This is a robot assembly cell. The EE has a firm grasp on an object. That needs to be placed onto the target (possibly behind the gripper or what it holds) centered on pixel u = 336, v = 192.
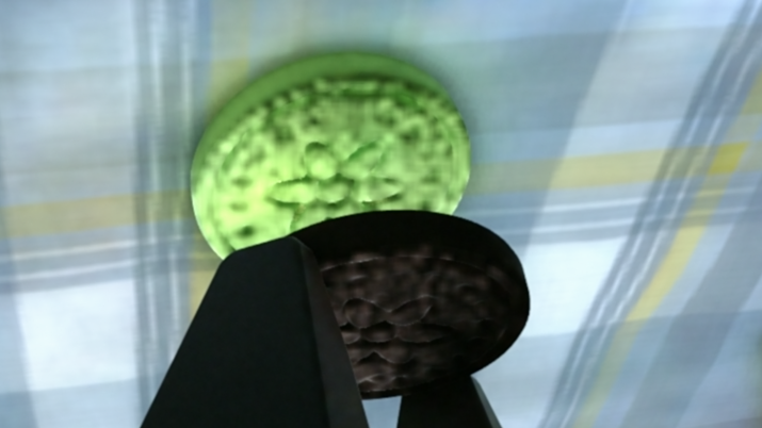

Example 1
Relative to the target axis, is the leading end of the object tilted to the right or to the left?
Right
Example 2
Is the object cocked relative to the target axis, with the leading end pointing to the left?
No
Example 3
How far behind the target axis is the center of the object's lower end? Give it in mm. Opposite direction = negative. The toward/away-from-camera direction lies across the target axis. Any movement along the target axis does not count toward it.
-3.7
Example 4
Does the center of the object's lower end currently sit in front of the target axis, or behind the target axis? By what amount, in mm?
In front, 3.7 mm
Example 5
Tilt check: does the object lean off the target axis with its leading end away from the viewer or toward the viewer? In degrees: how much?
Toward, 11°
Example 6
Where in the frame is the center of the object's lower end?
(375, 296)
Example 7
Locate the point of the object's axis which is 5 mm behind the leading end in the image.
(380, 328)
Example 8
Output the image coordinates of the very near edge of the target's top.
(300, 83)
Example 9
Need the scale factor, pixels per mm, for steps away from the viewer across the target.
4.7
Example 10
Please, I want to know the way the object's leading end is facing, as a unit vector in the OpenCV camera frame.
[-0.12, -0.86, 0.49]
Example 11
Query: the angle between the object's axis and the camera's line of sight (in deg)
60°
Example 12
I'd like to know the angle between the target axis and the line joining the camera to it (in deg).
43°
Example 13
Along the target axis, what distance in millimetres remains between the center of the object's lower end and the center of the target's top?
25.8 mm
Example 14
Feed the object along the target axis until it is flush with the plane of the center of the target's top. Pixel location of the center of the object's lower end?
(335, 174)
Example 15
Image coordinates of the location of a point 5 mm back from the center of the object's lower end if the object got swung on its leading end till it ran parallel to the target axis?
(384, 323)
